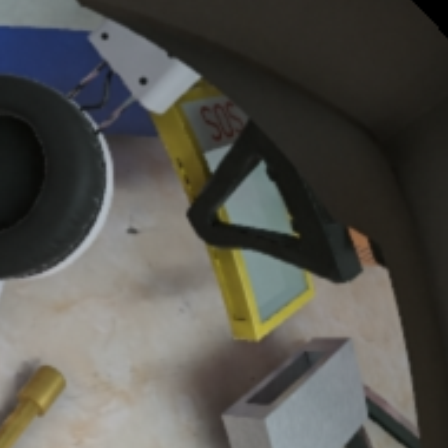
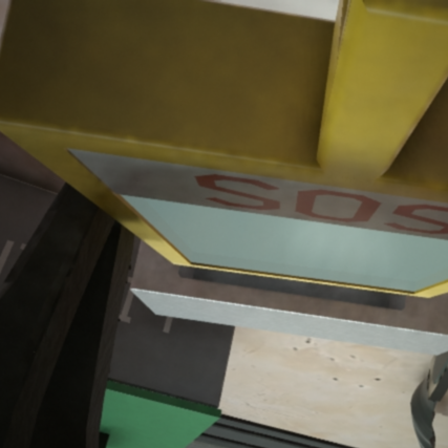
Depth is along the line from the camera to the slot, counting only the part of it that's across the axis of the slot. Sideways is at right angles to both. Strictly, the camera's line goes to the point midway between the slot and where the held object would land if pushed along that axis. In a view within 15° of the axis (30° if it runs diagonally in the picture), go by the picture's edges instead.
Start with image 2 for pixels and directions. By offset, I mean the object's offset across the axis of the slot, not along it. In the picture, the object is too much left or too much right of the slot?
Too much right
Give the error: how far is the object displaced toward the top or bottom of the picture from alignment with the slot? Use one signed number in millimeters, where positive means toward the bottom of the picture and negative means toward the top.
+3 mm
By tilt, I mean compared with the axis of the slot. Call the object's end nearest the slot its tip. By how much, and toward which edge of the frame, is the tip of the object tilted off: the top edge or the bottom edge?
6° toward the top edge
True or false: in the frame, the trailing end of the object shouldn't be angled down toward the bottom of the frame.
True
